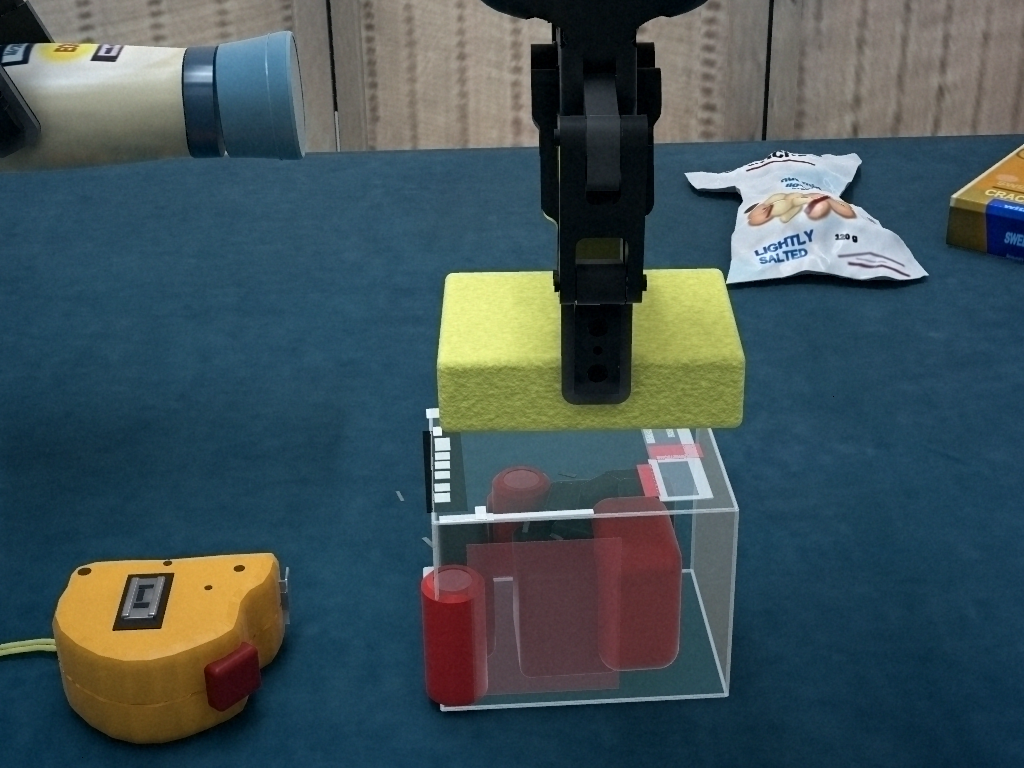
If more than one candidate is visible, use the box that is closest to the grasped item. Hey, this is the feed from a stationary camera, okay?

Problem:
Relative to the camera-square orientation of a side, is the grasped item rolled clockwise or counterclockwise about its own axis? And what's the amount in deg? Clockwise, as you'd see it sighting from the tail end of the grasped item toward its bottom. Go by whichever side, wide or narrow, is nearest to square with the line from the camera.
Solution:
counterclockwise, 2 degrees
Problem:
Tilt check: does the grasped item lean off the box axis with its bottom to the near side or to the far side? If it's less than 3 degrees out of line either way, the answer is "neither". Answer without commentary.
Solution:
neither
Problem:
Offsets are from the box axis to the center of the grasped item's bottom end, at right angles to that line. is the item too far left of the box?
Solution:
no
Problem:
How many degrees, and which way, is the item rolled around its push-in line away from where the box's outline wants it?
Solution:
4° clockwise.
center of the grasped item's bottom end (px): (587, 381)
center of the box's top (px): (571, 454)
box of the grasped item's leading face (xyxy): [440, 334, 741, 435]
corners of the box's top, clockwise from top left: (421, 407), (701, 395), (741, 508), (424, 523)
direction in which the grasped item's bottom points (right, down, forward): [0.02, 0.88, 0.48]
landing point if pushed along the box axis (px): (586, 456)
